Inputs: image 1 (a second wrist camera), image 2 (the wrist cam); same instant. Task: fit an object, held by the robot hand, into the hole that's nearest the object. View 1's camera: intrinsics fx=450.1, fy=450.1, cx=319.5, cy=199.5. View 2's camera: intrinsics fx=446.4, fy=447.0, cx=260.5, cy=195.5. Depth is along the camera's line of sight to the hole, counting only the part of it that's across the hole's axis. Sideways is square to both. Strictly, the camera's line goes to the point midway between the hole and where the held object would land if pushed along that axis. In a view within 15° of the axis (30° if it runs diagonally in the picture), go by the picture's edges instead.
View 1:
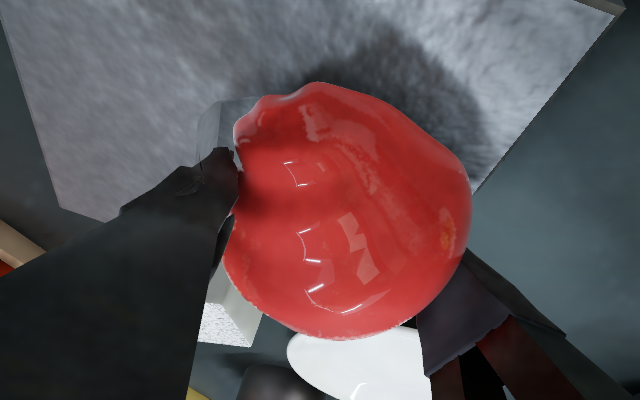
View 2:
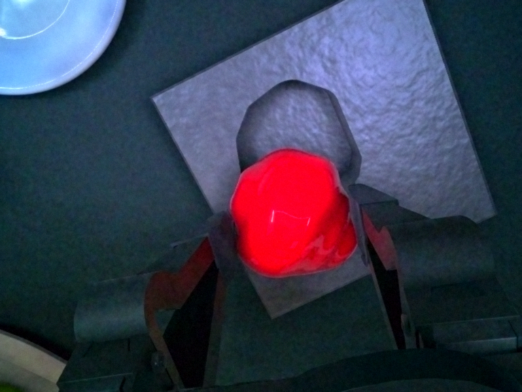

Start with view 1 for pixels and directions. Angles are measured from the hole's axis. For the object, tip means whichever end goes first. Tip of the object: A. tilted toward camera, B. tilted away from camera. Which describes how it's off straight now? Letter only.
B
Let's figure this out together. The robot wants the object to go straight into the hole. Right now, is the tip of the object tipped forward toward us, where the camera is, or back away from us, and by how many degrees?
Back away from us, 6 degrees.
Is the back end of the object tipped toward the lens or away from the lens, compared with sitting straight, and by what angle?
Toward the lens, 6°
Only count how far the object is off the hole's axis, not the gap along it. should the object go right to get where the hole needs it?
no
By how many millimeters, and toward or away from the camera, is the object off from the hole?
19 mm toward the camera.
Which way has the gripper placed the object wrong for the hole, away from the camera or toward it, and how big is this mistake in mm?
Toward the camera, 19 mm.
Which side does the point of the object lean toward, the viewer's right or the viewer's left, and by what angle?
The viewer's left, 12°
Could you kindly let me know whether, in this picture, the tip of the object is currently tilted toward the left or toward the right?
The tip is tilted toward the left.
